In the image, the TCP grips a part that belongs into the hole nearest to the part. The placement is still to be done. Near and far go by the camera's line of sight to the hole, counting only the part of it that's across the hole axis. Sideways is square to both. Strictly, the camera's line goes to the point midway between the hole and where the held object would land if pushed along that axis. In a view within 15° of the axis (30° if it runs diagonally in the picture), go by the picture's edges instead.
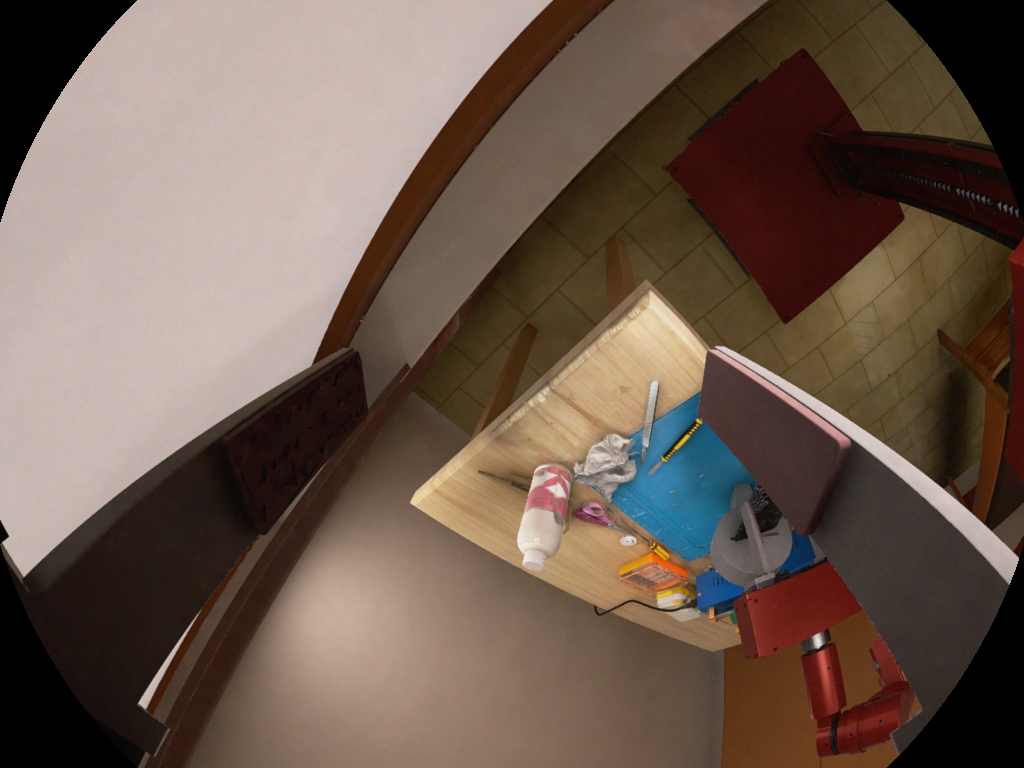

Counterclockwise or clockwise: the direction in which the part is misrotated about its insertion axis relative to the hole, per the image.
counterclockwise
